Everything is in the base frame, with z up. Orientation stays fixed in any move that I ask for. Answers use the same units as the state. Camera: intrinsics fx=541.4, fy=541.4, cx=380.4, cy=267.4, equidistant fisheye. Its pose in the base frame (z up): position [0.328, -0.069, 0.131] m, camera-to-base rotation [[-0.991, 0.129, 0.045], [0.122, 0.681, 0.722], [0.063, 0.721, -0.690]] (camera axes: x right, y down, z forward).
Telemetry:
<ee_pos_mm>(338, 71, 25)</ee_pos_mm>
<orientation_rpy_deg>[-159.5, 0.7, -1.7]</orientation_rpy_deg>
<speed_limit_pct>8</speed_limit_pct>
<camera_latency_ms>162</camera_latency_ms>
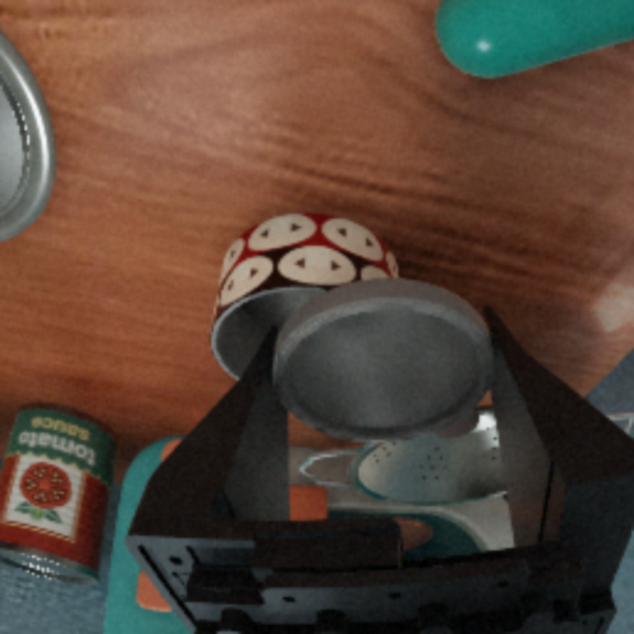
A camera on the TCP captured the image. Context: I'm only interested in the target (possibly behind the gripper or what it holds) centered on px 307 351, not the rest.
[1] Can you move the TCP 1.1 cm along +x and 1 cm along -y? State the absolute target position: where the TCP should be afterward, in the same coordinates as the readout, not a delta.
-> (349, 61, 25)
